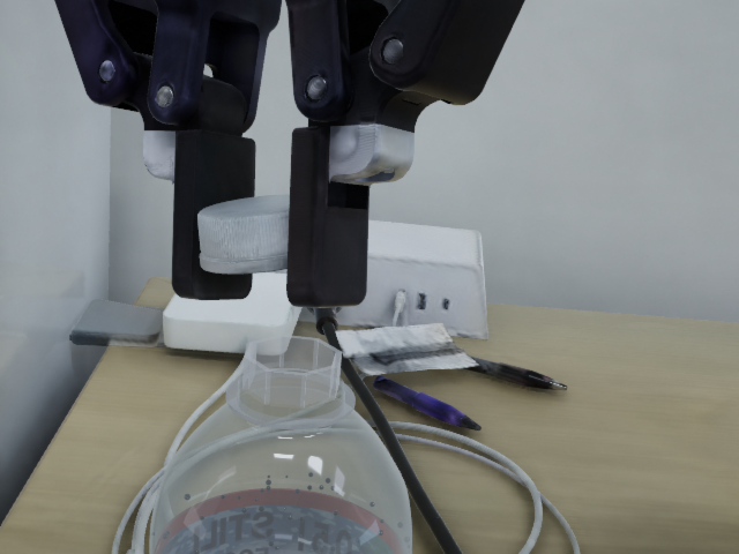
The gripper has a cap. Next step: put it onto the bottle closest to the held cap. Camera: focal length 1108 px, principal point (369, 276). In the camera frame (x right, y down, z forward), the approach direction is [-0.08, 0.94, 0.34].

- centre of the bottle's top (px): (293, 354)
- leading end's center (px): (265, 258)
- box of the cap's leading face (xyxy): [201, 244, 329, 274]
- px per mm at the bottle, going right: 4.3
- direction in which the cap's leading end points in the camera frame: [0.10, 0.97, 0.23]
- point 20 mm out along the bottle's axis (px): (298, 273)
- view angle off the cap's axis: 78.5°
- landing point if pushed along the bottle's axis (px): (260, 360)
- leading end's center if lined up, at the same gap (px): (299, 254)
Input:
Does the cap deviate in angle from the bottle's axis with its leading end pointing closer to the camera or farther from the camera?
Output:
closer
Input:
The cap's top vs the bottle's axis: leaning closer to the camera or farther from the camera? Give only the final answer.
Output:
farther
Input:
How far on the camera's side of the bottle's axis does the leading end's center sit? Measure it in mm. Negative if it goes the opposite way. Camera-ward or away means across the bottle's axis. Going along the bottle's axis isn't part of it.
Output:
4.4
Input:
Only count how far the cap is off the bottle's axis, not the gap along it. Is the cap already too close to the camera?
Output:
Yes
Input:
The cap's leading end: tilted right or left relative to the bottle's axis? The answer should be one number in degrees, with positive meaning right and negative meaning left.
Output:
9.6
